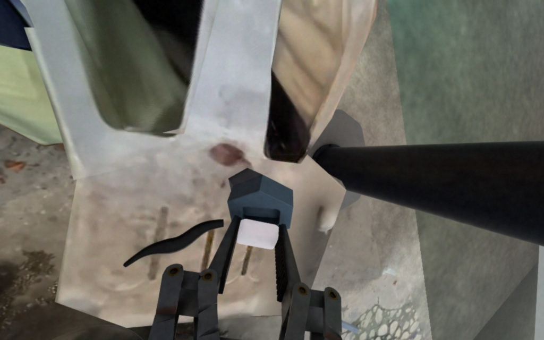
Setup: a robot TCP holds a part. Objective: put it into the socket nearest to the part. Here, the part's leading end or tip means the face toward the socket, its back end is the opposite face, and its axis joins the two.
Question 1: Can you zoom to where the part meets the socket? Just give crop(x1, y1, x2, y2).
crop(220, 180, 320, 280)
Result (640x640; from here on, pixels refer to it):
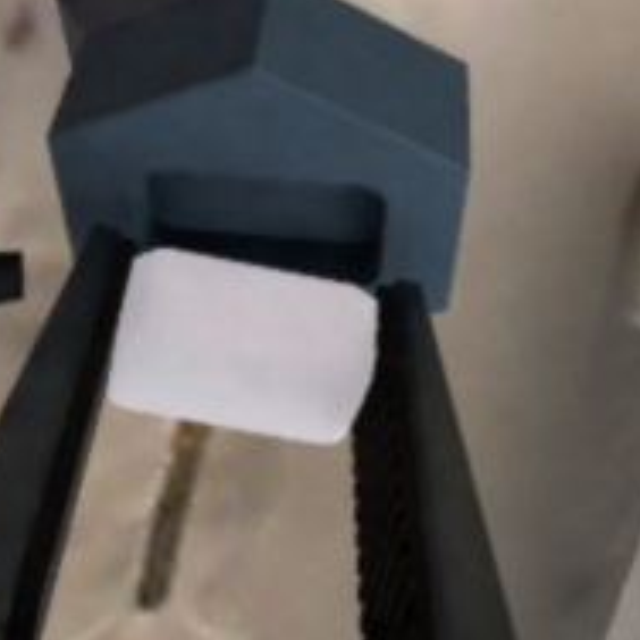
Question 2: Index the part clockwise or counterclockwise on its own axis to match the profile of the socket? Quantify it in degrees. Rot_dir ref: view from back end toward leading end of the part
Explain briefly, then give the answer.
Across its leading end, its midline runs from [137, 279] to [358, 322]
Matched to the socket, that would run from [137, 293] to [361, 309]
So it's rolled about 12° clockwise
So: counterclockwise, 12 deg
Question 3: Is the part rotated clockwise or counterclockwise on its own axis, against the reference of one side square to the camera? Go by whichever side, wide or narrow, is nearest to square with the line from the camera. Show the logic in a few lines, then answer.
Across its leading end, its midline runs from [137, 279] to [358, 322]
Square to the camera, that would run from [136, 286] to [360, 316]
So it's rolled about 6° clockwise
So: clockwise
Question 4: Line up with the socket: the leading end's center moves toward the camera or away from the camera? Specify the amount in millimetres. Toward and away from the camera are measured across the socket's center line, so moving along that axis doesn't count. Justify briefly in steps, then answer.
Leading end at [249, 301], socket at [258, 231]
Gap along the axis ≈ 11.6 mm
Pushed straight in, it lands at [258, 241]
Its miss has a component of 9.9 px away from the camera
Scale that way ≈ 3.5 px/mm
Offset = 9.9 / 3.5 = 2.8 mm
So: toward, 2.8 mm
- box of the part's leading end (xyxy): [129, 238, 376, 358]
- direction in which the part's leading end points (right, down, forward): [0.06, -0.62, 0.78]
